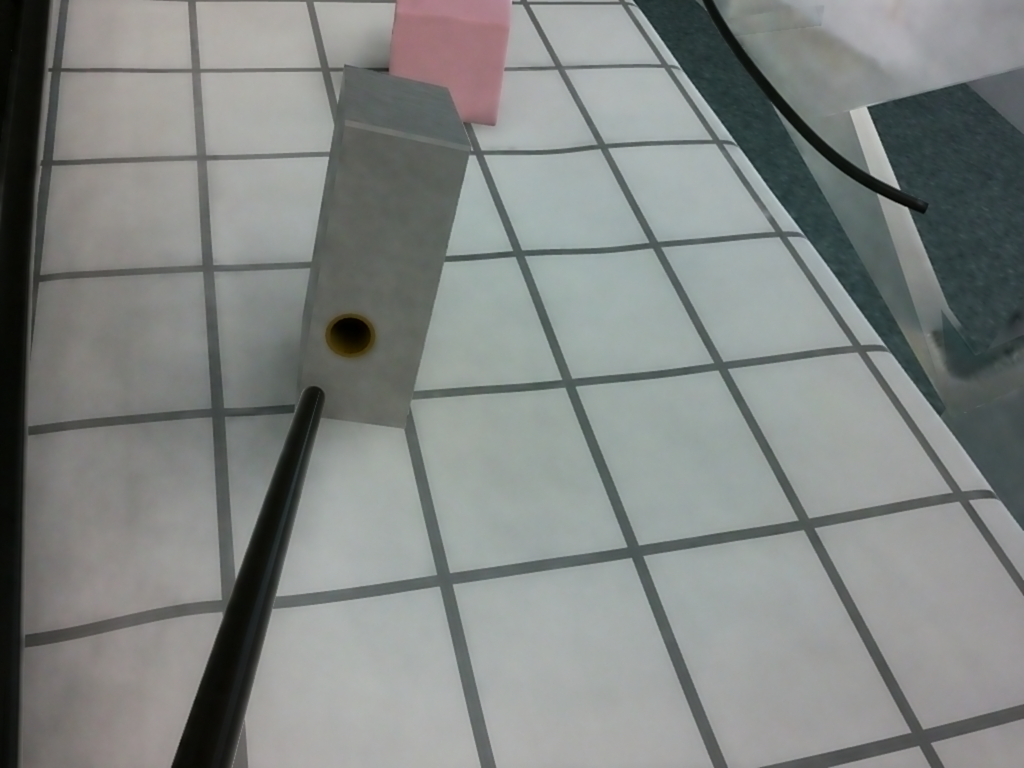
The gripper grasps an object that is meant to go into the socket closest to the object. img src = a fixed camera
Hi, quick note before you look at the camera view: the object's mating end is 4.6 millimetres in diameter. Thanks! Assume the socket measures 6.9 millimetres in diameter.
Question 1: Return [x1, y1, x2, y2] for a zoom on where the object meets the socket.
[150, 270, 390, 510]
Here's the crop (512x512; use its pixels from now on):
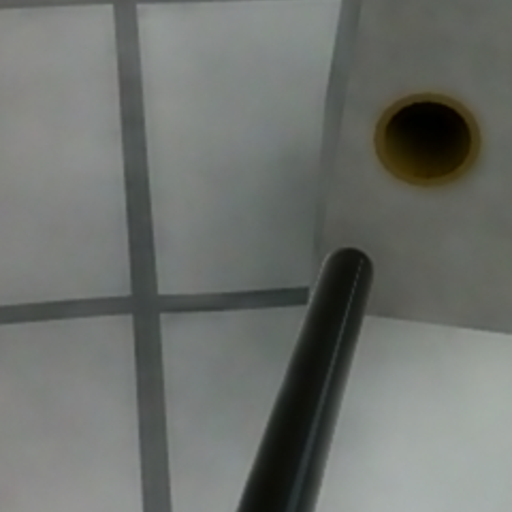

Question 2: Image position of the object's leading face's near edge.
[350, 241]

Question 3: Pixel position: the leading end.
[350, 264]

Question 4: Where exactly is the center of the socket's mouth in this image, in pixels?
[427, 140]

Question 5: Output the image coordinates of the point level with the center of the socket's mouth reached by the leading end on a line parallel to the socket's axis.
[352, 228]

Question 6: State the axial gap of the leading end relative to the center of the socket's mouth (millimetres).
5.8 mm

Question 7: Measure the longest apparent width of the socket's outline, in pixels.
89 px

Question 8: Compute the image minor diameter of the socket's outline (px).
77 px

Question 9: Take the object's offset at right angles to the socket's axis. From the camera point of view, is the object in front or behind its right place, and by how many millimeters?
Behind, 8.2 mm

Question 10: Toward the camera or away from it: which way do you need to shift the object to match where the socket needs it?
Toward

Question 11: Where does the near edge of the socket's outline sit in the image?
[428, 101]

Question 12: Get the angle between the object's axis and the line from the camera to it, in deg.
31°

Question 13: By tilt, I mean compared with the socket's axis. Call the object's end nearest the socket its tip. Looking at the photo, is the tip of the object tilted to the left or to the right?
To the right.

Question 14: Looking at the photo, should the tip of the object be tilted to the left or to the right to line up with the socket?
To the left.
